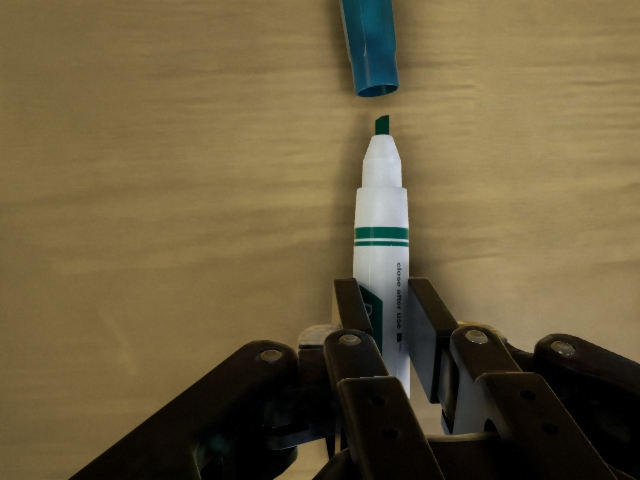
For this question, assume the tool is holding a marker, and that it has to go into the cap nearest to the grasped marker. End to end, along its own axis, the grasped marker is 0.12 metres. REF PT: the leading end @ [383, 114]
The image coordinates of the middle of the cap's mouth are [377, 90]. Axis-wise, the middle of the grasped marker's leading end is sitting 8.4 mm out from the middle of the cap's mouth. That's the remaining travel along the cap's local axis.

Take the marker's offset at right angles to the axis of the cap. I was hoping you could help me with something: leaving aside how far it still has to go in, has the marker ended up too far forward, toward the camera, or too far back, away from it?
forward

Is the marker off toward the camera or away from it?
toward

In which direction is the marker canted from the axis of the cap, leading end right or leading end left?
right

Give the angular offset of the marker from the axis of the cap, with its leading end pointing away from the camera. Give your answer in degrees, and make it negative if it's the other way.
4.0

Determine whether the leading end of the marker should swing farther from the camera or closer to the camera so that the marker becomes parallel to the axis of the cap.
closer
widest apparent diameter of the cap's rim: 40 px
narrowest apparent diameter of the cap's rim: 10 px
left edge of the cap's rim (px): [357, 94]
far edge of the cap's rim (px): [378, 95]
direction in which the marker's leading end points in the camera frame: [0.02, -1.00, 0.06]
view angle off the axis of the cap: 75.2°
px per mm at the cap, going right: 3.1
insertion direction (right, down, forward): [-0.13, -0.99, 0.01]
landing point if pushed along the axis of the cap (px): [380, 88]
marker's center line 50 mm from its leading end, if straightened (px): [404, 268]
